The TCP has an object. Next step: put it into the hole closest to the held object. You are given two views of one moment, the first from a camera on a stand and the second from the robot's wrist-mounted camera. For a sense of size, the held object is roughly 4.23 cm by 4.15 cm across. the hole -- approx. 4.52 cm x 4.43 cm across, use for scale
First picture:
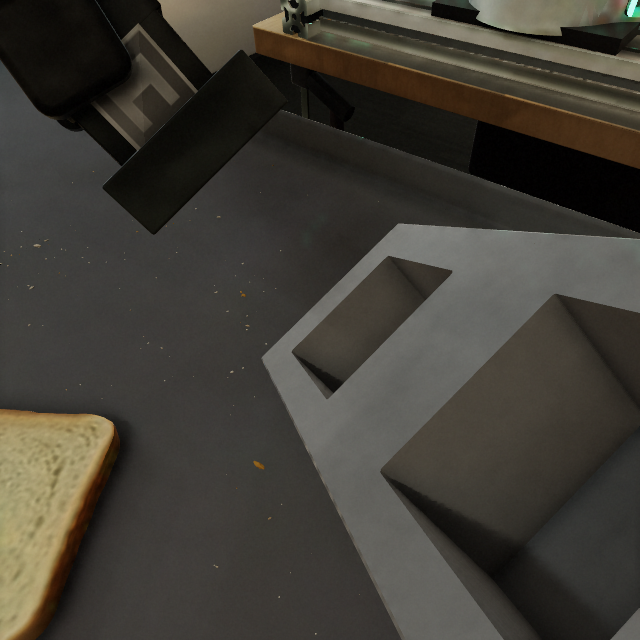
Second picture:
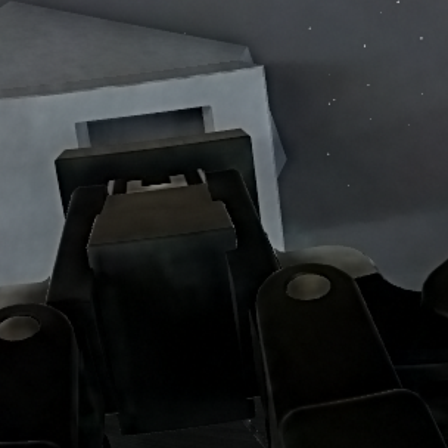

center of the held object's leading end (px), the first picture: [216, 173]
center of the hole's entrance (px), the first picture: [362, 316]
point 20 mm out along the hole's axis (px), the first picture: [315, 266]
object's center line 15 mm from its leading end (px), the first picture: [171, 126]
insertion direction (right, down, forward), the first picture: [0.66, 0.68, 0.32]
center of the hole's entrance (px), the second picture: [152, 180]
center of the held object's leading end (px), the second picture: [164, 223]
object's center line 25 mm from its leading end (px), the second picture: [168, 259]
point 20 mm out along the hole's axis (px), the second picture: [154, 196]
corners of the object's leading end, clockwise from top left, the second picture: [64, 149], [242, 127], [261, 288], [91, 310]
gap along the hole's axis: 54.5 mm
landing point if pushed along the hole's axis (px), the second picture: [157, 173]
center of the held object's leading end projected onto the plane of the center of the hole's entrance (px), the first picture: [354, 321]
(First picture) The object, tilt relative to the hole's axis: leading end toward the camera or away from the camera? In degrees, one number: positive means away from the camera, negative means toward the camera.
1
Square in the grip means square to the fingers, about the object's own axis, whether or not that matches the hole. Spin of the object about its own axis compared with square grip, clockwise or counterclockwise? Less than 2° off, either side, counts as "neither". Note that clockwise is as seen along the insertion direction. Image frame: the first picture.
neither
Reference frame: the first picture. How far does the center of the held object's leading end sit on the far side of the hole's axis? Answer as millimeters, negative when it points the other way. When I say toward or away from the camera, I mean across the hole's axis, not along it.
1.7
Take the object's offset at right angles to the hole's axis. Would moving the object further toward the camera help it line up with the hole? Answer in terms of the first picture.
Yes
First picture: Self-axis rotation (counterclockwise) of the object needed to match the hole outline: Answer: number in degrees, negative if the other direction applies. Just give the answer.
0
